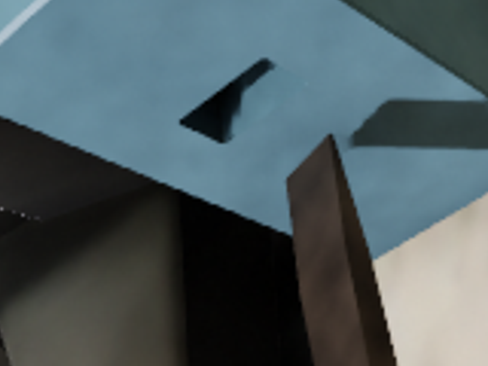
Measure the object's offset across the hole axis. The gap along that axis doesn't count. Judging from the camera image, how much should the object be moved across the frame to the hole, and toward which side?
6.2 mm toward the left

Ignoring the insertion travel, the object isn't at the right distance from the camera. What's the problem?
It's too far from the camera.

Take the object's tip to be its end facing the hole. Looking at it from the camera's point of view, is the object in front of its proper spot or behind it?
behind

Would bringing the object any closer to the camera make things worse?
No

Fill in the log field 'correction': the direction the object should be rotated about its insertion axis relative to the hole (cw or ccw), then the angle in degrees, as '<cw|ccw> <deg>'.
cw 16

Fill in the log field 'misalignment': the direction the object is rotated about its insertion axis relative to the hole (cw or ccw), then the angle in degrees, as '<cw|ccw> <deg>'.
ccw 16

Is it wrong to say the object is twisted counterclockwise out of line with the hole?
No
